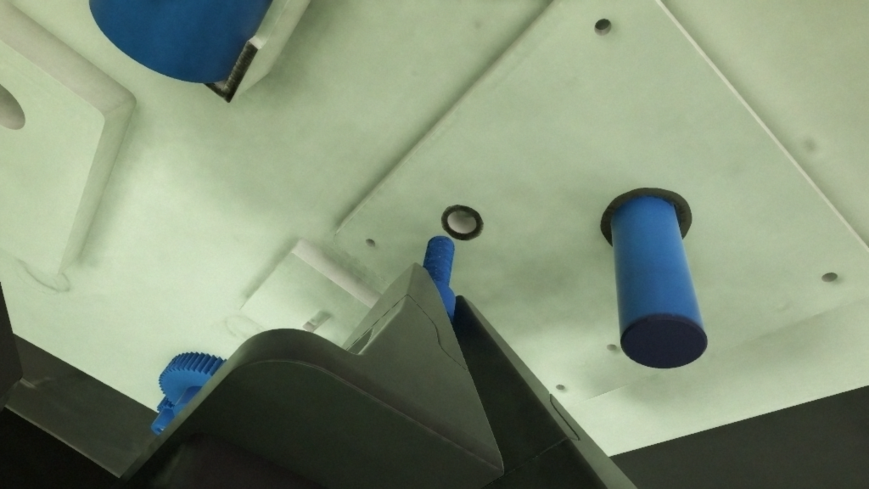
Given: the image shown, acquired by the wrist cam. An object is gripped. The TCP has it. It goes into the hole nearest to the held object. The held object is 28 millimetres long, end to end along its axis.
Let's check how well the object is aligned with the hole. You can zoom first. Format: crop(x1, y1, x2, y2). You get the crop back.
crop(380, 170, 500, 290)
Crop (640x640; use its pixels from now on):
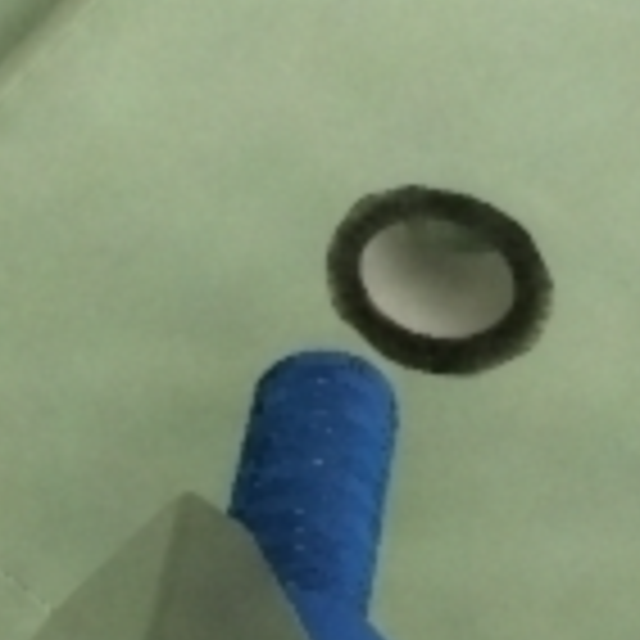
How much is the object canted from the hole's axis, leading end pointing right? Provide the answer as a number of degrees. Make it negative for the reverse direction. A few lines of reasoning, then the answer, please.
Leading end at (326, 405)
10 mm back along its center line: (302, 531)
If it were straight, that would be at (284, 529)
The difference has a component of 18.2 px right
At about 19.69 px/mm, that's 18.2 / 19.69 = 0.9 mm
Its tail end leans asin(0.9 / 10) = 5° that way, so its leading end points left
=> -5
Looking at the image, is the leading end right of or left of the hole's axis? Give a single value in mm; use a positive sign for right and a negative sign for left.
-3.6
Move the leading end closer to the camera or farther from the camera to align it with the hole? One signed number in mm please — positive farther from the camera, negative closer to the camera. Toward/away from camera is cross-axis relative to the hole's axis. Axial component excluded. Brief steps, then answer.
Leading end at (326, 405), hole at (435, 283)
Gap along the axis ≈ 7.8 mm
Pushed straight in, it lands at (356, 318)
Its miss has a component of 57.9 px farther from the camera
Scale that way ≈ 13.94 px/mm
Offset = 57.9 / 13.94 = 4.2 mm
=> -4.2
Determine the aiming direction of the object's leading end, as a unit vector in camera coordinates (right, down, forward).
[0.13, -0.64, 0.76]
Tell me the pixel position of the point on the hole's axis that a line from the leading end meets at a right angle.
(408, 370)
